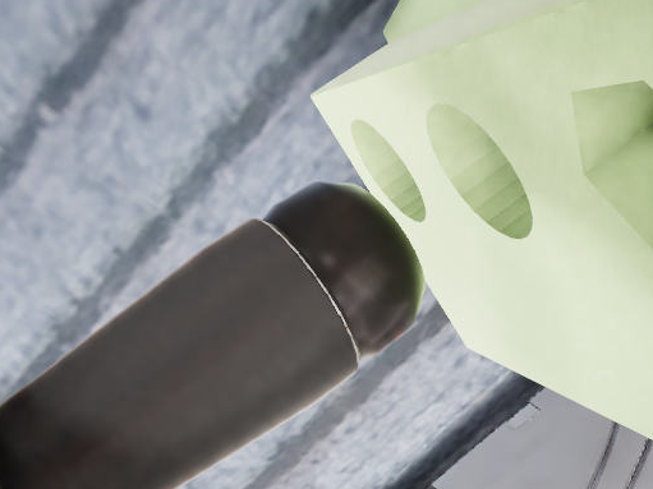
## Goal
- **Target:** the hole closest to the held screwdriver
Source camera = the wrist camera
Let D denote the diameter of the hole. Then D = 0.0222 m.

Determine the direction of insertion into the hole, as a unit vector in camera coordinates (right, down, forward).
[0.79, -0.57, 0.21]

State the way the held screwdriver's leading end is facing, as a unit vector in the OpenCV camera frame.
[0.78, -0.54, 0.32]

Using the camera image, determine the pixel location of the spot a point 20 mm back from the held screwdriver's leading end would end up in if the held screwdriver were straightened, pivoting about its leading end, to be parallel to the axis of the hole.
(252, 333)

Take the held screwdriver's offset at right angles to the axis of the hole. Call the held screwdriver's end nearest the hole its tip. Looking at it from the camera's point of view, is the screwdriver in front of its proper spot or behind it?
front

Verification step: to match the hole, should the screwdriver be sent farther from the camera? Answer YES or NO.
YES

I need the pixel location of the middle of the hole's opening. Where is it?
(476, 172)

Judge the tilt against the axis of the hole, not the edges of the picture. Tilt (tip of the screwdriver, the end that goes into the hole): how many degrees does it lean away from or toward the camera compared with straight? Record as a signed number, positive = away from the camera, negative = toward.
7°

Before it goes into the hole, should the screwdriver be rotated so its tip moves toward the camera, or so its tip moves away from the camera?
It should be rotated so its tip moves toward the camera.

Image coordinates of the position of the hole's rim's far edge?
(455, 188)

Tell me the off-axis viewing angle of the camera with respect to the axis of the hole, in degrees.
69 degrees

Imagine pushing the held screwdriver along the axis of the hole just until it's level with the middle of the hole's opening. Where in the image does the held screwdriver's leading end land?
(504, 152)

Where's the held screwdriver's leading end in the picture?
(391, 234)

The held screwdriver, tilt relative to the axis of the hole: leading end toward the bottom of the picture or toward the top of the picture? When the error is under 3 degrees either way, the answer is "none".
none

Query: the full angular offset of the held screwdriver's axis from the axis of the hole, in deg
7 degrees
